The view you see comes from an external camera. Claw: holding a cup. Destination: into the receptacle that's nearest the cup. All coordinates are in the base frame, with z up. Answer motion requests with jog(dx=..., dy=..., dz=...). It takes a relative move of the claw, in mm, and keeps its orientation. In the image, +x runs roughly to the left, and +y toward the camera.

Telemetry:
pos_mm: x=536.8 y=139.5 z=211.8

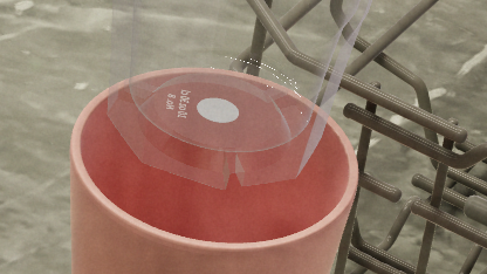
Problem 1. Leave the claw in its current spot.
jog(dx=0.0, dy=0.0, dz=0.0)

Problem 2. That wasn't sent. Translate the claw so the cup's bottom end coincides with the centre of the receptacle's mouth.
jog(dx=-1.3, dy=9.8, dz=-3.2)
